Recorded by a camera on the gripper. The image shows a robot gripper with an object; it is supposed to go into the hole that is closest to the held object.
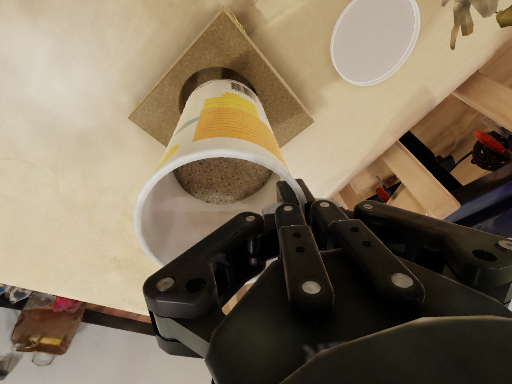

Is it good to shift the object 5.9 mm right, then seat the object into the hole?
No. That move goes the wrong way. Tilt the object's tail end 8° away from the camera, pivoting on its leading end. Shift the object 5.9 mm left. Then slide it straight in.

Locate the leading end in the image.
(225, 121)

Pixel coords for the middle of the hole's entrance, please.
(219, 109)

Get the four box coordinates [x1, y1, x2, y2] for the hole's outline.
[178, 66, 259, 144]

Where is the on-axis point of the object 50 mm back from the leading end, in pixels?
(225, 139)

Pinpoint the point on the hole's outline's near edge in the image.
(220, 66)

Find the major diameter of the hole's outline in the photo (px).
83 px

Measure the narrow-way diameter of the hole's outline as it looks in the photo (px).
76 px

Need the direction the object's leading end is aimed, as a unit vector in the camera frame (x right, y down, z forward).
[-0.09, -0.53, 0.84]

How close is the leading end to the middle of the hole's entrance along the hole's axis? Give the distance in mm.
Can't tell exactly at this size: about 4 to 38 mm. A closer look would help.

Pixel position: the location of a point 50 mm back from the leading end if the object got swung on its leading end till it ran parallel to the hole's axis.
(225, 146)

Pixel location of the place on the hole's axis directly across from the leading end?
(219, 120)

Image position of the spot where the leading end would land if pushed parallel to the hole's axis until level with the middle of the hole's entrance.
(225, 110)
